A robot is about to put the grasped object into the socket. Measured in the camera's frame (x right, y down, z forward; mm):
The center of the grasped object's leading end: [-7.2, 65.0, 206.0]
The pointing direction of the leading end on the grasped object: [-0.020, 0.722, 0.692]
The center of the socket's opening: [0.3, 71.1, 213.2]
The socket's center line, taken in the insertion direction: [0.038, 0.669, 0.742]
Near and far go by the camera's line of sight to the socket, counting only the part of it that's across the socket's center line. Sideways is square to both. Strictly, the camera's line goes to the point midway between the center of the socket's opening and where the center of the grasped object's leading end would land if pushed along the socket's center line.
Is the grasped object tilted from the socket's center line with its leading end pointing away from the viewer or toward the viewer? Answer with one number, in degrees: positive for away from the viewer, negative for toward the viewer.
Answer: -4

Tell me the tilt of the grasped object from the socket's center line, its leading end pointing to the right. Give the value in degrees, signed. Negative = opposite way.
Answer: -4

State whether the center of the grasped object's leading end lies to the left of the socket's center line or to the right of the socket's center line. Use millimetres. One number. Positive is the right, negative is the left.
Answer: -7.1
